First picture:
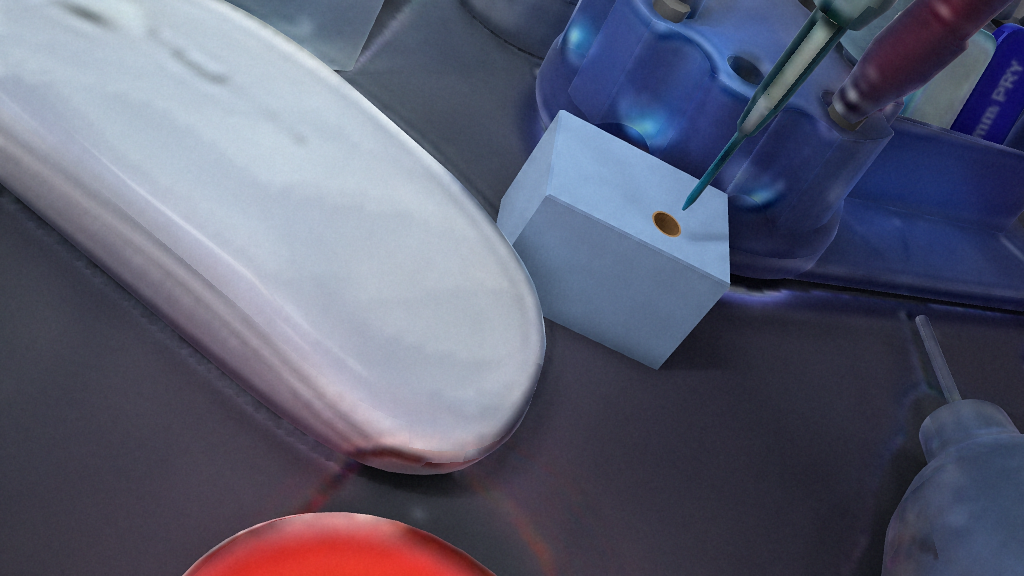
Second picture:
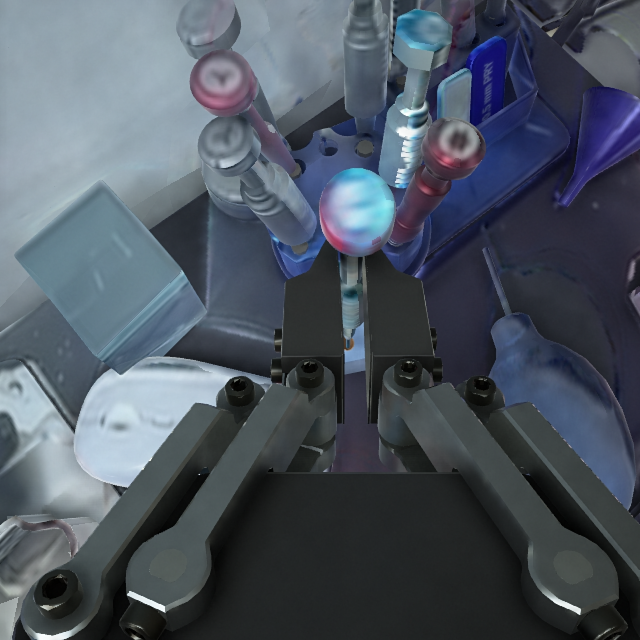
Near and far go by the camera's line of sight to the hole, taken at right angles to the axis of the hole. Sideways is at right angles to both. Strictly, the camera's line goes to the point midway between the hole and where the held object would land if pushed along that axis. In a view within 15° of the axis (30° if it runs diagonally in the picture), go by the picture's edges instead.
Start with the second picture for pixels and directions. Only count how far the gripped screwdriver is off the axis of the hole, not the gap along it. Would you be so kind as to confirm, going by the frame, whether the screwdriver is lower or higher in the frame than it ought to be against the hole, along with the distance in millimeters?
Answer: Lower, 4 mm
